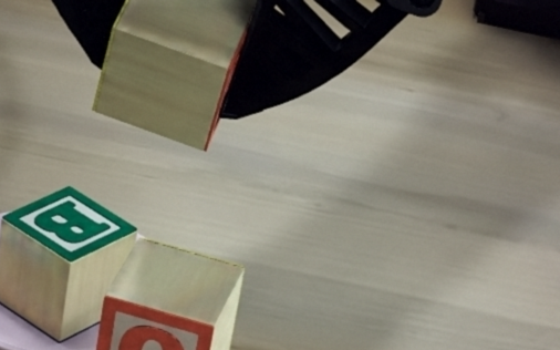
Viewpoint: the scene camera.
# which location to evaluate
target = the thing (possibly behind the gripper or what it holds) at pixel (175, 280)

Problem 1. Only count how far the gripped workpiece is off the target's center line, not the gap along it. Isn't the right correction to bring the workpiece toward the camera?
Yes
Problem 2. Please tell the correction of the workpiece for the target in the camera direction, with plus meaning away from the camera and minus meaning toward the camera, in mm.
-16 mm
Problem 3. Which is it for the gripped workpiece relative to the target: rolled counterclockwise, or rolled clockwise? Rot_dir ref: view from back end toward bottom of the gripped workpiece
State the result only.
Counterclockwise
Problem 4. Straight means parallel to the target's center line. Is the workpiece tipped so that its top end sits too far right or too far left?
right
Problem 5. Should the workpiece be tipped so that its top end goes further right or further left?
left
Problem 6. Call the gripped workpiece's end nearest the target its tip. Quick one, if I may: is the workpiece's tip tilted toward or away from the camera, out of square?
Away
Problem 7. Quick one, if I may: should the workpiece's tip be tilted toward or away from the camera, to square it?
Toward
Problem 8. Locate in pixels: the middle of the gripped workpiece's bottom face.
[165, 95]
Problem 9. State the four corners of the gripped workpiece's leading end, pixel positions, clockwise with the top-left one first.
[126, 39], [237, 79], [206, 152], [91, 111]
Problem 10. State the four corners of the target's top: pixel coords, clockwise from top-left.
[138, 235], [246, 266], [214, 327], [103, 296]
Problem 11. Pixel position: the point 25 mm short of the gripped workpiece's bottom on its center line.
[185, 23]
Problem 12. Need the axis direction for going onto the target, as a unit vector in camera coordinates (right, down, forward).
[-0.17, 0.83, 0.53]
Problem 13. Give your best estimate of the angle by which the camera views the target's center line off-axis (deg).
56°
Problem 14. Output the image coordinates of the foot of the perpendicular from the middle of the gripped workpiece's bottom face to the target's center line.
[200, 134]
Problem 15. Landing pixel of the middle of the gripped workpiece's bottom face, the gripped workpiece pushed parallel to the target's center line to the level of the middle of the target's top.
[142, 240]
